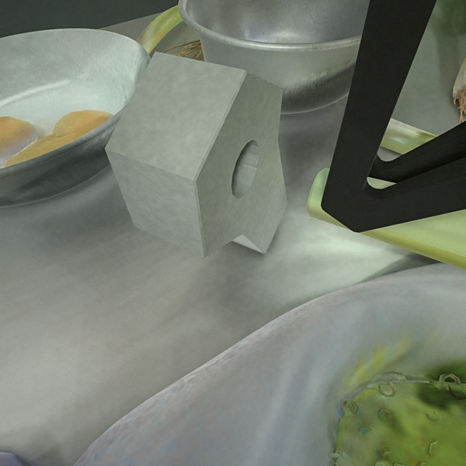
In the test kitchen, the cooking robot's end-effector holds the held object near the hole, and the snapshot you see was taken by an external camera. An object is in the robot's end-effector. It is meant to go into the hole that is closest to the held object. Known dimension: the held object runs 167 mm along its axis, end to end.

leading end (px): [313, 189]
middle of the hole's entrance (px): [245, 170]
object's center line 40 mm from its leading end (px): [443, 232]
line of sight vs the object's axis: 83°
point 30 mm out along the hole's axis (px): [325, 196]
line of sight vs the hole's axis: 69°
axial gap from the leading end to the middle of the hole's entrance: 25.6 mm
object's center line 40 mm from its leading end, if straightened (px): [444, 231]
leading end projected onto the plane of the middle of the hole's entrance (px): [244, 167]
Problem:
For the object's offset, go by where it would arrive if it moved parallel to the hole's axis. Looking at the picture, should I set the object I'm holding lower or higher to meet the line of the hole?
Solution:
lower
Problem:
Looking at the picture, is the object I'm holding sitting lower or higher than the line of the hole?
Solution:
higher
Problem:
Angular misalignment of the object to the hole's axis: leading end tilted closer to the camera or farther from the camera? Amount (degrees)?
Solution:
closer, 2°
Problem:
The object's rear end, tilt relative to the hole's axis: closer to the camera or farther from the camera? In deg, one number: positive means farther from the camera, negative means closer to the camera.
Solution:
2
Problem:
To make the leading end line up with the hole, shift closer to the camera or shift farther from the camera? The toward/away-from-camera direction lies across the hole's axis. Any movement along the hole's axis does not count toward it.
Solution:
farther
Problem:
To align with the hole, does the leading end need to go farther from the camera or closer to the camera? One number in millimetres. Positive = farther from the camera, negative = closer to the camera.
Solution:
2.1
